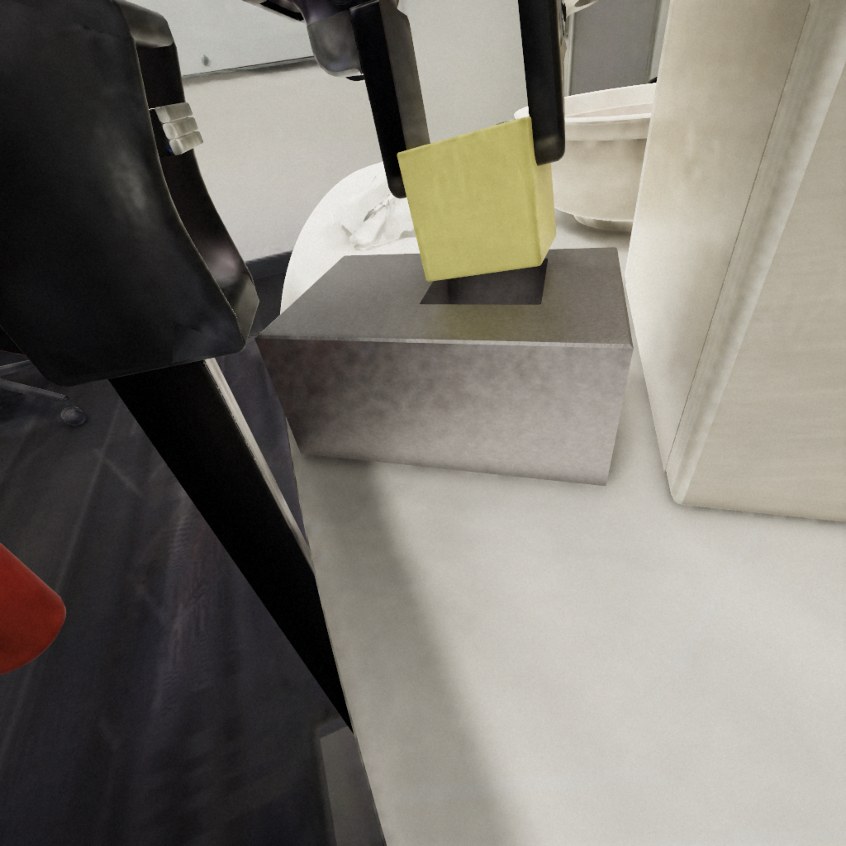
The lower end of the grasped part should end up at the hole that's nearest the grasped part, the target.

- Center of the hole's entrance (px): (487, 279)
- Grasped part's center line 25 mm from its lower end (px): (478, 155)
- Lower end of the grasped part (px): (494, 258)
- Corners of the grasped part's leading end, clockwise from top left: (425, 282), (458, 252), (556, 236), (541, 266)
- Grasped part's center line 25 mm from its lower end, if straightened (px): (491, 153)

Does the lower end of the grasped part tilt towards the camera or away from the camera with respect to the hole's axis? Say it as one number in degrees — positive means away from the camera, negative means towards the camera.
-7

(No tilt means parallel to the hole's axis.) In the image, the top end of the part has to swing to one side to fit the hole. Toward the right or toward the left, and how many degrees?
Toward the right, 7°

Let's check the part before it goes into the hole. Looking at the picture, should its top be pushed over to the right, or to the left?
Right
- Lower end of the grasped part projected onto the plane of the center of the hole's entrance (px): (494, 278)

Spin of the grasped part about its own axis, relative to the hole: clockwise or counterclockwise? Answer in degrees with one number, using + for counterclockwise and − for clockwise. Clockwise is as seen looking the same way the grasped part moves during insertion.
-4

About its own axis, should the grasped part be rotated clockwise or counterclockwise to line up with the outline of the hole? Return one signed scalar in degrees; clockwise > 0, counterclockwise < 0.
-4
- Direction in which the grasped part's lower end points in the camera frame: [0.23, 0.83, 0.50]
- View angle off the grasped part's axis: 77°

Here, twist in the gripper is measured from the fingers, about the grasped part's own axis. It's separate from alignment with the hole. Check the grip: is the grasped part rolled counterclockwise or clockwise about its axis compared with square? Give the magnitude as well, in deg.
Clockwise, 5°
